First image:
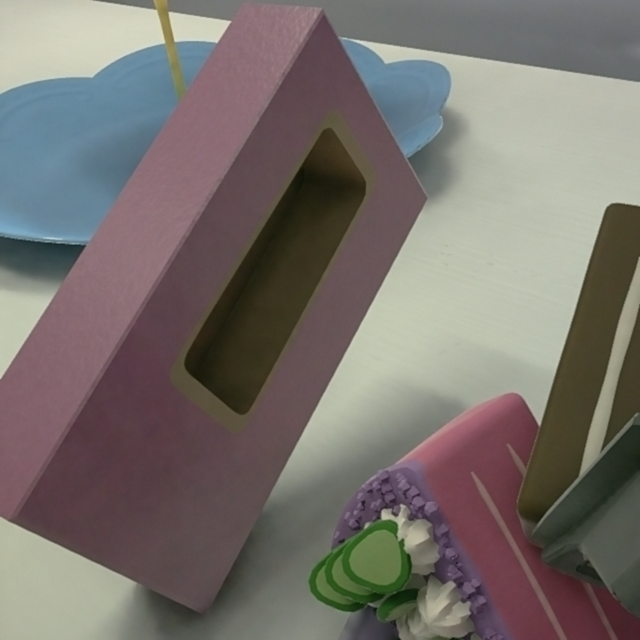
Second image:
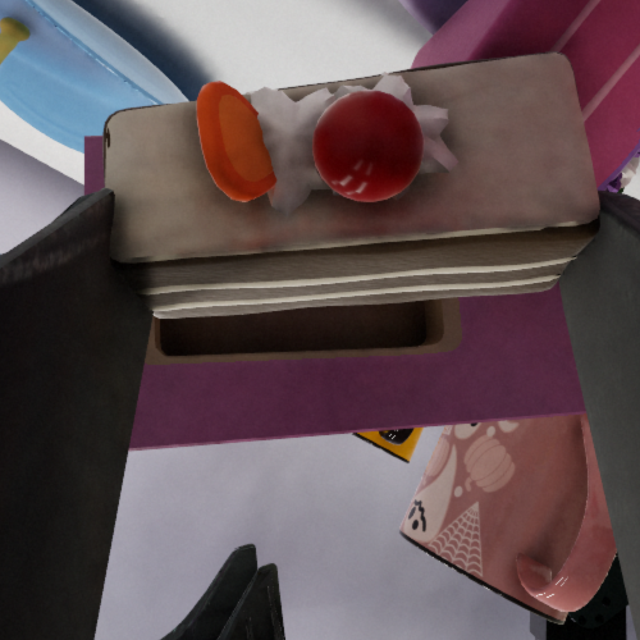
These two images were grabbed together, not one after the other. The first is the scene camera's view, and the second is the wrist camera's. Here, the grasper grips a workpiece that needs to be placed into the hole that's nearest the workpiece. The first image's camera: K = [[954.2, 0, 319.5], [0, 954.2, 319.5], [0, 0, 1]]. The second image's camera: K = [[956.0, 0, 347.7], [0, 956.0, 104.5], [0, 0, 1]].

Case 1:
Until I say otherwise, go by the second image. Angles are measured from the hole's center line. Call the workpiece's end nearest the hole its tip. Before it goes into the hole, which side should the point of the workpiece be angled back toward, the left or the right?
It should be angled back toward the left.
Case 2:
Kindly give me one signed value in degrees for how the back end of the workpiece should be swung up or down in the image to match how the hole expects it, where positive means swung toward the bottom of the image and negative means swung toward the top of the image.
+8°
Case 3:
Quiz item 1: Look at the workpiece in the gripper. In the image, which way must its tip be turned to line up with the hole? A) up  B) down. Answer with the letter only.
A
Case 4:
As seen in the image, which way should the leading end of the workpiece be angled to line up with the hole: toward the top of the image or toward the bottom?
top
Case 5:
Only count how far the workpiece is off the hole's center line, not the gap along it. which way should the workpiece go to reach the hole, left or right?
left
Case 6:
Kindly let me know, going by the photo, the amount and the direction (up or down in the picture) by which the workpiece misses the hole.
Up, 4.3 mm
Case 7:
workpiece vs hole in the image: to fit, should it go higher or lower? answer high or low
low
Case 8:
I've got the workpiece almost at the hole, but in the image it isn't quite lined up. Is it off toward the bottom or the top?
top
